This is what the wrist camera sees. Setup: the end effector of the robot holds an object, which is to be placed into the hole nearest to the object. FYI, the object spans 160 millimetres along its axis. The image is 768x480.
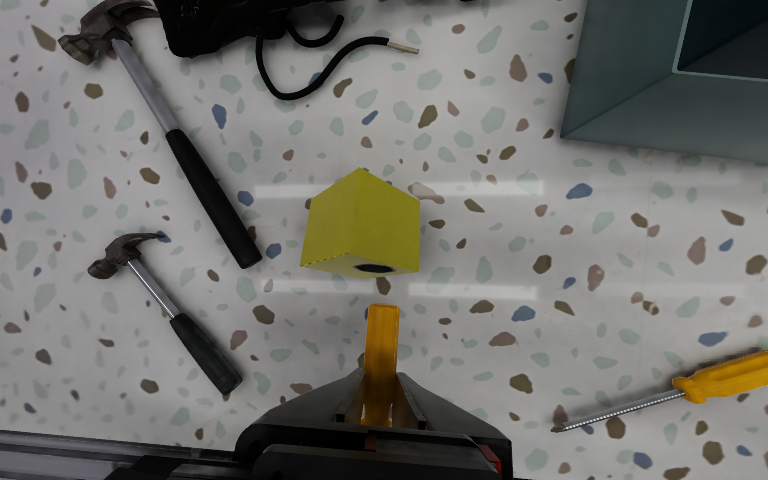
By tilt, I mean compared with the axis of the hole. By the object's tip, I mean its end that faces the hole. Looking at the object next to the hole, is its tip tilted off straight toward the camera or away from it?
Its tip is tilted off toward the camera.

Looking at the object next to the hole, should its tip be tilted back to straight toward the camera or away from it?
Its tip should be tilted back away from the camera.

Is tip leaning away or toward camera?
toward

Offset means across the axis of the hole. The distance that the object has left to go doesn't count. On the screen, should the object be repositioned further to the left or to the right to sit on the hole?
It should be repositioned further to the left.
